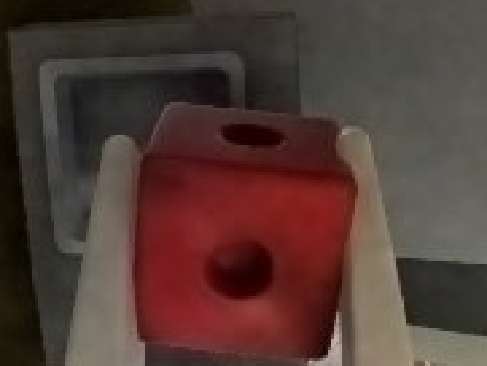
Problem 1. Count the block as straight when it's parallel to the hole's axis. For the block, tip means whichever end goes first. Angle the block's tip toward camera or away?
away

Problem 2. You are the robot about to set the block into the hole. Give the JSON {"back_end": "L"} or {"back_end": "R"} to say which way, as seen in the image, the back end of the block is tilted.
{"back_end": "R"}

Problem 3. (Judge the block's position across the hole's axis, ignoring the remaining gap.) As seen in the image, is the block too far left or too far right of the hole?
Too far right

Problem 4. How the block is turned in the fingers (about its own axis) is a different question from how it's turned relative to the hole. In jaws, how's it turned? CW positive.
+8.5°

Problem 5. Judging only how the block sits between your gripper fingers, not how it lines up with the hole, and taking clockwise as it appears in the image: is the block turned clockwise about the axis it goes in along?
Yes

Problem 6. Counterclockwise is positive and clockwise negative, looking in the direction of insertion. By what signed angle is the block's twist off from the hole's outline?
-9.0°

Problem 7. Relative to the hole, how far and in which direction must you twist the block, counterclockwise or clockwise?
Twist it 9.0° counterclockwise.
